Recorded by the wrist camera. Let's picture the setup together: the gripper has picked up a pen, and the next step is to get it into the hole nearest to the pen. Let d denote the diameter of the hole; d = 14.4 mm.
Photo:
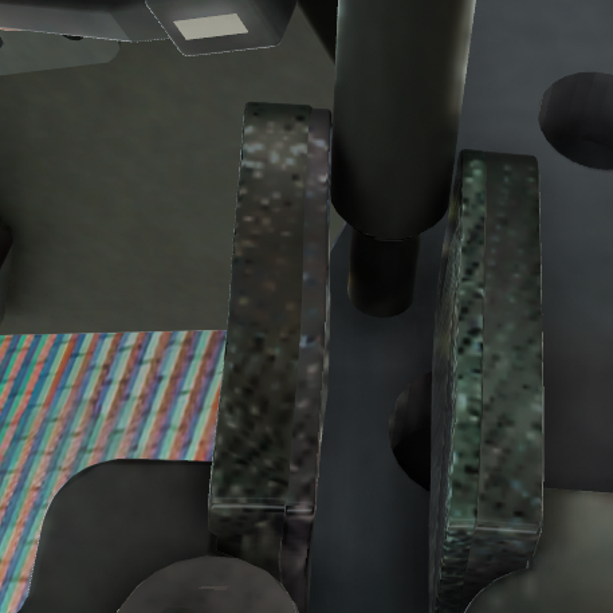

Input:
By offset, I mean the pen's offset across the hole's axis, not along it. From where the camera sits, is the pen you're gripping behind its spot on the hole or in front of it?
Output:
Behind

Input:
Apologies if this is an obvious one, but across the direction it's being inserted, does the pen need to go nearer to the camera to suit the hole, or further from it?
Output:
nearer

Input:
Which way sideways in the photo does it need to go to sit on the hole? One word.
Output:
right

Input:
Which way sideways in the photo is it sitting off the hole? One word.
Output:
left

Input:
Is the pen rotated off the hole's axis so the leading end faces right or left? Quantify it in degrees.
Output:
right, 1.5°

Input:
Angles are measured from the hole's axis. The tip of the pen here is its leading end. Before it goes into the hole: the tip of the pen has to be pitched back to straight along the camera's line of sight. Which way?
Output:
Away from the lens

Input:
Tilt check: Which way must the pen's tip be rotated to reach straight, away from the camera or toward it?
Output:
The tip must be rotated 9.0° away from the camera.
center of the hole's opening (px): (462, 431)
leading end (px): (381, 292)
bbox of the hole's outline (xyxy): [388, 366, 536, 500]
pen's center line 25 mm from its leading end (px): (400, 82)
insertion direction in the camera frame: [-0.13, 0.55, 0.82]
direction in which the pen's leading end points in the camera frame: [-0.12, 0.68, 0.72]

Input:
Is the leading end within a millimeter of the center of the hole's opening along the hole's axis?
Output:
no
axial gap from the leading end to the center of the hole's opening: 14.1 mm
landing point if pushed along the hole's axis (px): (372, 367)
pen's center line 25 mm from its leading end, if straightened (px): (400, 119)
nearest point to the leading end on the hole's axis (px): (479, 360)
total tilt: 9.1°
